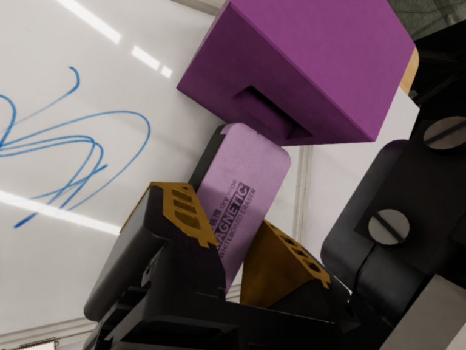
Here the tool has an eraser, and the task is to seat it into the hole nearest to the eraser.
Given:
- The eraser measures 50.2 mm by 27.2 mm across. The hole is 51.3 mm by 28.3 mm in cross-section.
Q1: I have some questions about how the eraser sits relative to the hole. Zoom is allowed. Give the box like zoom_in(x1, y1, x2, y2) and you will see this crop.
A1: zoom_in(140, 30, 380, 270)
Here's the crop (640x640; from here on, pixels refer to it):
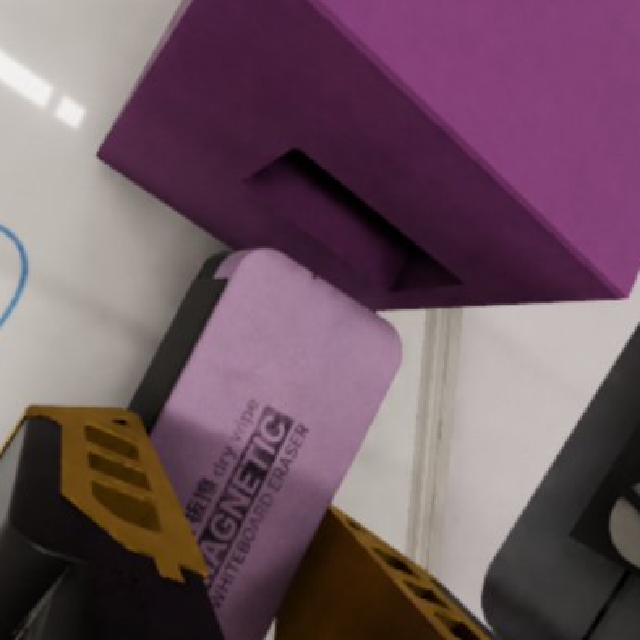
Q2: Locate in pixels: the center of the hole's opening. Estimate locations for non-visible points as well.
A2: (350,231)
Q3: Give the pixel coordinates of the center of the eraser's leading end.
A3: (314,284)
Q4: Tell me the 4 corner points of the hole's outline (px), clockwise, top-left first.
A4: (238,181), (296,146), (466,284), (388,292)
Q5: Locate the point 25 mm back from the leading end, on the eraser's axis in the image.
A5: (268,374)
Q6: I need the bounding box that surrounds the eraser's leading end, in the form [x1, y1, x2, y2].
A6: [230, 243, 392, 322]
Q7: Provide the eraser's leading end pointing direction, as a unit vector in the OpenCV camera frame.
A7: [0.45, -0.89, 0.03]
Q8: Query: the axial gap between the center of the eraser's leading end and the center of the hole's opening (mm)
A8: 12
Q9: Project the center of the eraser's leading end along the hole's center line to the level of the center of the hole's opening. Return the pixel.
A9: (334,243)
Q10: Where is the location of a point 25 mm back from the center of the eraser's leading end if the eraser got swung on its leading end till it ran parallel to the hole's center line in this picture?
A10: (270,374)
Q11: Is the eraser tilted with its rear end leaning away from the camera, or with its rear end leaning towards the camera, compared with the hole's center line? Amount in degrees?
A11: 5 deg away
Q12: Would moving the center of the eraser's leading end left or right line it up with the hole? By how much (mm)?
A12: 2 mm right
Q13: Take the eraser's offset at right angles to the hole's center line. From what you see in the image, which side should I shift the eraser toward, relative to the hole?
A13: The right
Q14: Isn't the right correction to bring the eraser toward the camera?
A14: Yes
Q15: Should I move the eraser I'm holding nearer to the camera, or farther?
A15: I should move it nearer.
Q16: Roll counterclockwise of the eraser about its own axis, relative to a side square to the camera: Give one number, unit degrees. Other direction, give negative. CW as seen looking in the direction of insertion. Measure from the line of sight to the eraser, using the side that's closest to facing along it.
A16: -26
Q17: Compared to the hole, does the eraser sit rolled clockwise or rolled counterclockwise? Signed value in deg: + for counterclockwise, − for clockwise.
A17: -1
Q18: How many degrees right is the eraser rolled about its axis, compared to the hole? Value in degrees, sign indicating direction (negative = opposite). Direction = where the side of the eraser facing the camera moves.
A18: 1
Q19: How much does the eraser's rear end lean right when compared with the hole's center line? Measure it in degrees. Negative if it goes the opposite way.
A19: -1
